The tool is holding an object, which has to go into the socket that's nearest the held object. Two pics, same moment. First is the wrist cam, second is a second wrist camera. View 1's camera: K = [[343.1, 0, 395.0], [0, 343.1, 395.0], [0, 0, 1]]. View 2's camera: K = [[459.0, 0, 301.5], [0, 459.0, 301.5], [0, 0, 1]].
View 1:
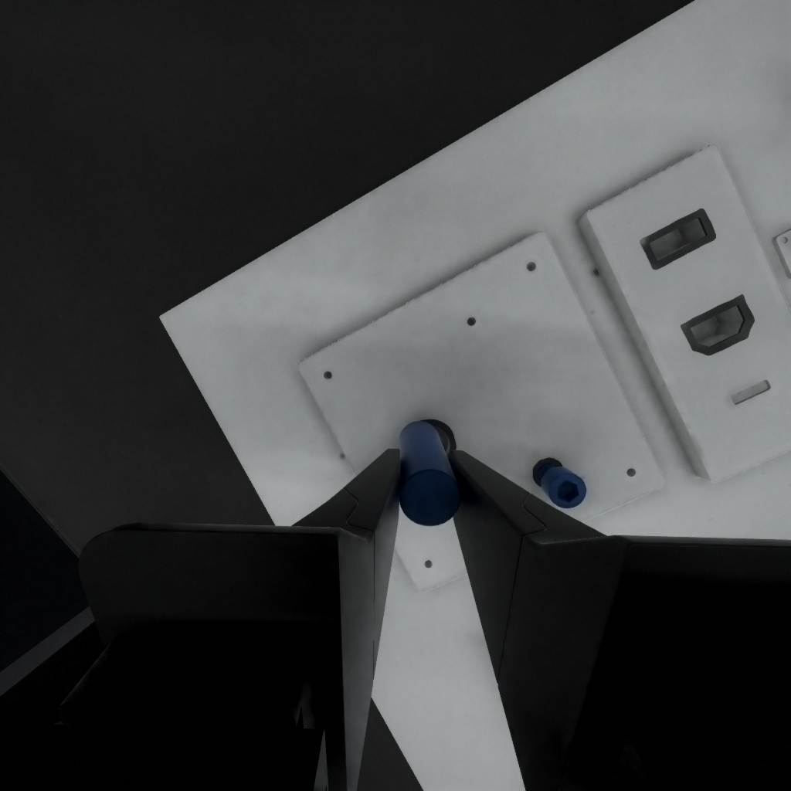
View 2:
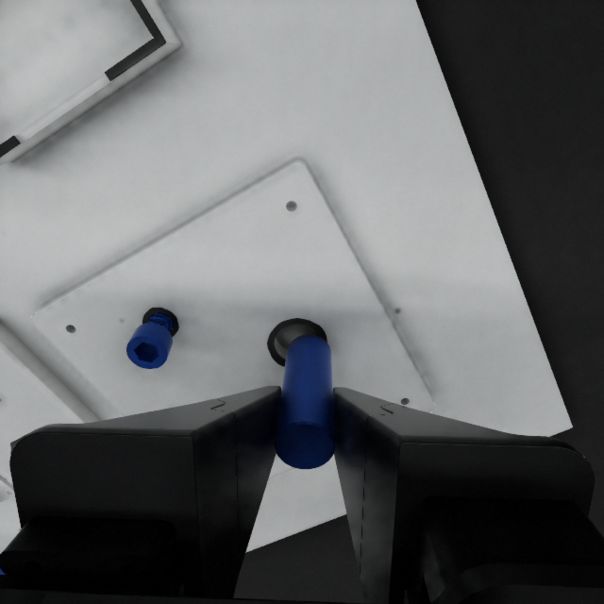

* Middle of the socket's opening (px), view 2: [297, 344]
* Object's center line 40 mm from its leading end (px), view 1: [427, 482]
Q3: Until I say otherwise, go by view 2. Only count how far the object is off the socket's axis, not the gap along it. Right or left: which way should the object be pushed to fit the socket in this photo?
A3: It should be pushed to the left.
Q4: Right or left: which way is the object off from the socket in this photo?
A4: It's off to the right.
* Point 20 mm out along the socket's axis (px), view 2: [298, 377]
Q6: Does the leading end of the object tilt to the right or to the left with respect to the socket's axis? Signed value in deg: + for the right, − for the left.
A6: 3.2
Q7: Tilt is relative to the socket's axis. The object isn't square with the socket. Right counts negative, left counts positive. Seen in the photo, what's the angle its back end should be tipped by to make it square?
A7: -3.2°
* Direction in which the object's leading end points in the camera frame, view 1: [0.01, -0.18, 0.98]
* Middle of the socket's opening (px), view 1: [429, 445]
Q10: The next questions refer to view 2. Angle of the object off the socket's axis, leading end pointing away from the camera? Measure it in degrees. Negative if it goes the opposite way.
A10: 4.5
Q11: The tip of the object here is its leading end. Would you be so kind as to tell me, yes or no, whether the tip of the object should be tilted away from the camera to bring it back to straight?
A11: No
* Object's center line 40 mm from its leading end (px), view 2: [305, 424]
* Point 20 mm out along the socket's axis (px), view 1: [430, 459]
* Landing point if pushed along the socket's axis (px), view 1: [419, 438]
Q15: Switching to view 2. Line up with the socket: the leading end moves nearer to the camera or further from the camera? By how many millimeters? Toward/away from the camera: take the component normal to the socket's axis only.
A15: Nearer, 2.9 mm
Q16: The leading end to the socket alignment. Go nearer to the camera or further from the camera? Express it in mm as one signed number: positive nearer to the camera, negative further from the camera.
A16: 2.9
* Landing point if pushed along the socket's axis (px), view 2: [308, 350]
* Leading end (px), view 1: [419, 440]
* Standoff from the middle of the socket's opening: 2.1 mm
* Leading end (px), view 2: [309, 353]
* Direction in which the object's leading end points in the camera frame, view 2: [0.04, -0.40, 0.92]
